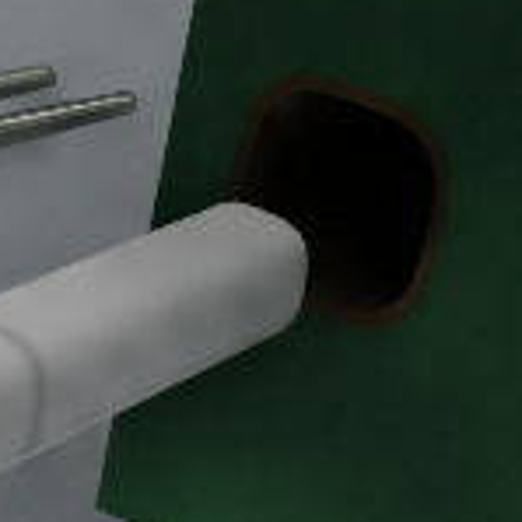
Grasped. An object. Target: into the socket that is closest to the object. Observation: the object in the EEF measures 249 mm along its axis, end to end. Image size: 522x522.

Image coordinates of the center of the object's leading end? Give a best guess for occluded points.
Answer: (259,264)
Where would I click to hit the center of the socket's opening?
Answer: (335,202)
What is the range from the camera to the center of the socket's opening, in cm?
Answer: 15.6 cm
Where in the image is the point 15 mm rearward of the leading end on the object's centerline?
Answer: (111,330)
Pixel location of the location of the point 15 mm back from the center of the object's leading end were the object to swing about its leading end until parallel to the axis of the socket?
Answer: (118,324)
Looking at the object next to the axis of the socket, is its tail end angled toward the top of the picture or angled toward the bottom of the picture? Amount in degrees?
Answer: 0.5° down
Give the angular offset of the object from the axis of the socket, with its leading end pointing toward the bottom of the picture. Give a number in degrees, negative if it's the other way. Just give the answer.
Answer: -0.5
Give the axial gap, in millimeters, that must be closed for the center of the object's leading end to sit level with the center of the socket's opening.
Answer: 3.8 mm
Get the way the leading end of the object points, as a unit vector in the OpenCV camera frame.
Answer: [0.48, -0.33, 0.81]
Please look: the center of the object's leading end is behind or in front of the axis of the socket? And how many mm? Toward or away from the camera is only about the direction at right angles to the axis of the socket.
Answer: 4.0 mm behind
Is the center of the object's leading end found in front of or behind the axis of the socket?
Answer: behind
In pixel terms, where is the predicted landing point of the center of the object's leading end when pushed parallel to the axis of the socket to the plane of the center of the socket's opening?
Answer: (291,250)
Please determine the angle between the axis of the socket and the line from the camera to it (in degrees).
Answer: 29.9
